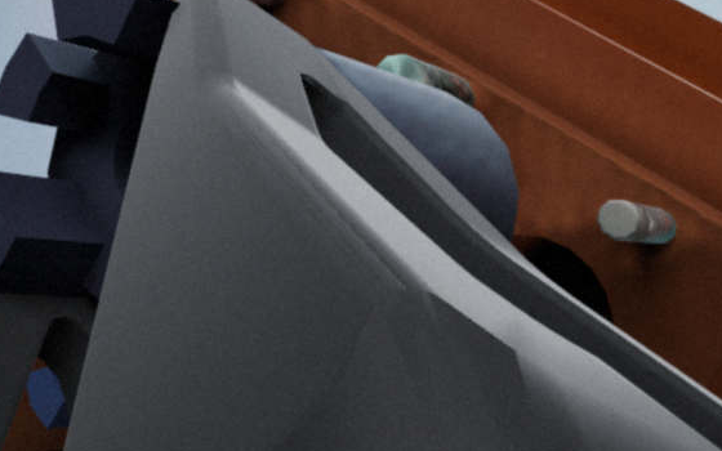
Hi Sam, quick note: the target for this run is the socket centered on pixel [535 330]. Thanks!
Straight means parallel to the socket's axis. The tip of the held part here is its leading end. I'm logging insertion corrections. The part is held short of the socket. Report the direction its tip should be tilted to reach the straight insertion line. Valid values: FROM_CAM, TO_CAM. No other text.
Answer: FROM_CAM
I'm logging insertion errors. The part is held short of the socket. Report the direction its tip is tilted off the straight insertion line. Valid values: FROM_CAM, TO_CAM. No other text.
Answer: TO_CAM
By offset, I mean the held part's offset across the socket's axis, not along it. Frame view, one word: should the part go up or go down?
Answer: down
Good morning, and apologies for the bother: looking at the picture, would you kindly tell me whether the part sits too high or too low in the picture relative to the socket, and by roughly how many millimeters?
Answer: Too high, by 17 mm
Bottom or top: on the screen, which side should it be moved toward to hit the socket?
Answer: bottom
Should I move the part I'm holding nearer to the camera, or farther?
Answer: I should move it farther.
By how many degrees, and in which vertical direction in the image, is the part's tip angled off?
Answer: 2° down
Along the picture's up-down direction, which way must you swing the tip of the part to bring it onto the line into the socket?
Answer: Upward
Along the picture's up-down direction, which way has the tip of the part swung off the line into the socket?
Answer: Downward
